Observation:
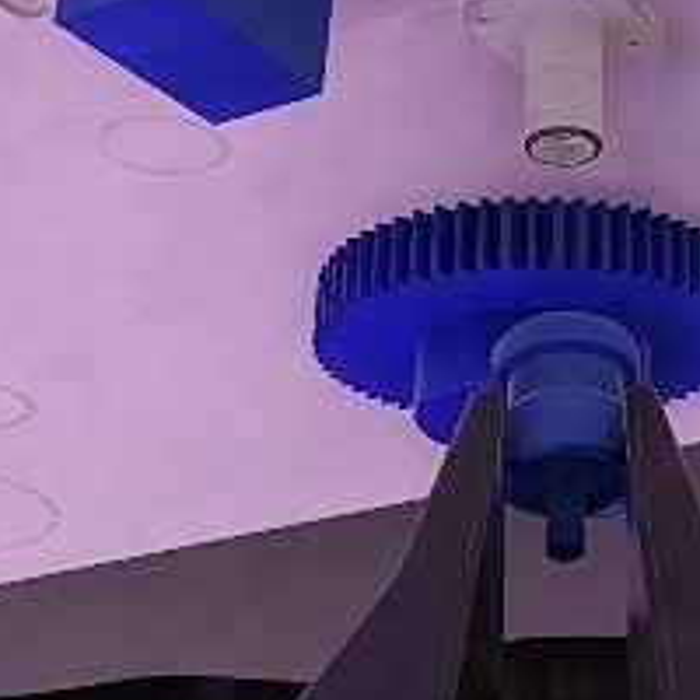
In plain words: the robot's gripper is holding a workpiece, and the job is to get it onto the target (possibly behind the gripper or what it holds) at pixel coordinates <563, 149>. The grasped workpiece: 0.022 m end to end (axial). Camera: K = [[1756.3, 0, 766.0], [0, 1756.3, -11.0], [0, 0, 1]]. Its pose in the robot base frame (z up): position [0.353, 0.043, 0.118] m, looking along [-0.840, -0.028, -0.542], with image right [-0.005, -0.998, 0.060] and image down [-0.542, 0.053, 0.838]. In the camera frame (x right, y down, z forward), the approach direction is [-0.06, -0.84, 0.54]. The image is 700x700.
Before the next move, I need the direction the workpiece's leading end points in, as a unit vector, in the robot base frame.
[-0.22, 0.02, -0.97]

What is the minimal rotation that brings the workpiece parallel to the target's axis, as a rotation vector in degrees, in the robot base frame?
[-1, -13, 0]

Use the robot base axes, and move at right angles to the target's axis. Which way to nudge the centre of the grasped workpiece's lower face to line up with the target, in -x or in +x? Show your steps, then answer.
Move right ≈ -0.3 mm, along [-0.10, -0.99, 0.00]
Move away from the camera ≈ -3.6 mm, along [-0.99, 0.10, 0.00]
x: -0.3 × -0.1 + -3.6 × -0.99 = 3.6 mm
=> +x

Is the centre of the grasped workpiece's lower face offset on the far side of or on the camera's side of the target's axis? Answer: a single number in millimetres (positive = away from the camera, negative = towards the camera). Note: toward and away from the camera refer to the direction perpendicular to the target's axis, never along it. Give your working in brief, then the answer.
Leading end at x=566, y=351, target at x=563, y=149
Gap along the axis ≈ 21.3 mm
Pushed straight on, it lands at x=566, y=165
Its miss has a component of 15.6 px away from the camera
Scale that way ≈ 4.31 px/mm
Offset = 15.6 / 4.31 = 3.6 mm
=> 3.6

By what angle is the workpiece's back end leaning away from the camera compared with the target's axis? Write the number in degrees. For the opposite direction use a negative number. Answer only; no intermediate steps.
-13

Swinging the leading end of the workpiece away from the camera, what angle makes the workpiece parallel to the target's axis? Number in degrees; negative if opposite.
-13

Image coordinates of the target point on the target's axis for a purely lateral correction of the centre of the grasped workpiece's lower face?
x=563, y=338
